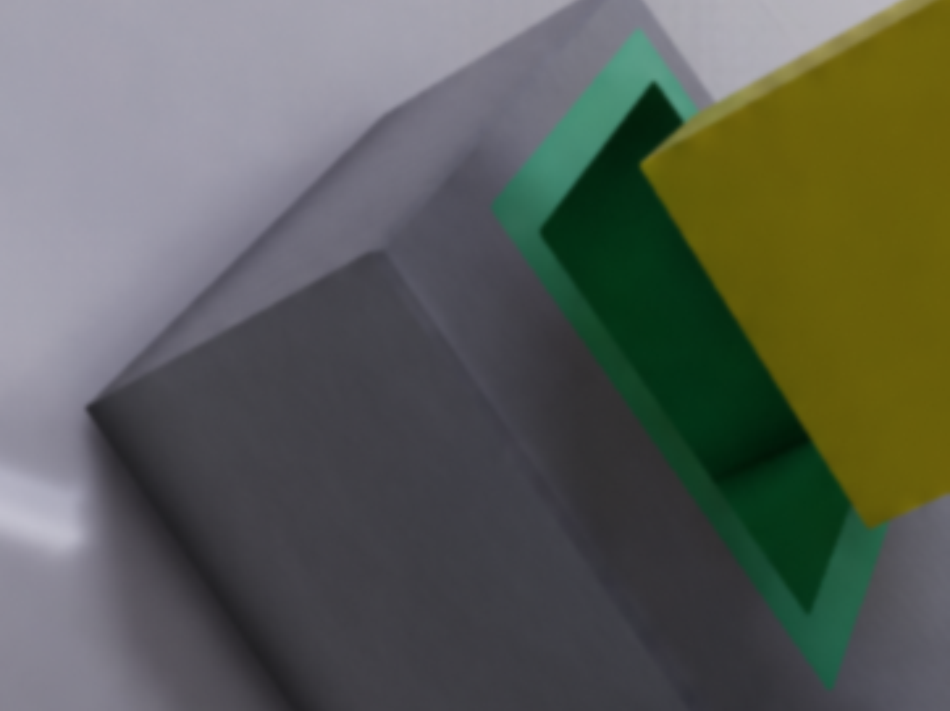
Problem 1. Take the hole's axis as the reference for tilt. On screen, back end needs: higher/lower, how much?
Lower, 2°
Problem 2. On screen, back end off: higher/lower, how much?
Higher, 2°
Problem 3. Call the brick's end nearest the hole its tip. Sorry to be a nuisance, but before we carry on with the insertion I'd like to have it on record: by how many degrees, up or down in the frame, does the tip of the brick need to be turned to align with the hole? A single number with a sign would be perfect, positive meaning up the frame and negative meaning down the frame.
+2°
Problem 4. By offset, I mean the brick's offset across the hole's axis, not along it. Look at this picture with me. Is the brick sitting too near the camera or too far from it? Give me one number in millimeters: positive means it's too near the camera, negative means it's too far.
-1.9 mm
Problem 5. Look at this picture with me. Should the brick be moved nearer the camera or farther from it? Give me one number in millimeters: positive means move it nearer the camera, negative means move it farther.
+1.9 mm
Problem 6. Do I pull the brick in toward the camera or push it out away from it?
Pull it in toward the camera, 1.9 mm.
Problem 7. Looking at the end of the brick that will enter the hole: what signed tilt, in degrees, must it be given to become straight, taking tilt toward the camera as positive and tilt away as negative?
-12°
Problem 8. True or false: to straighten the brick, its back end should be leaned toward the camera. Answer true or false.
true
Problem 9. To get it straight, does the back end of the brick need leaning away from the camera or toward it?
Toward the camera
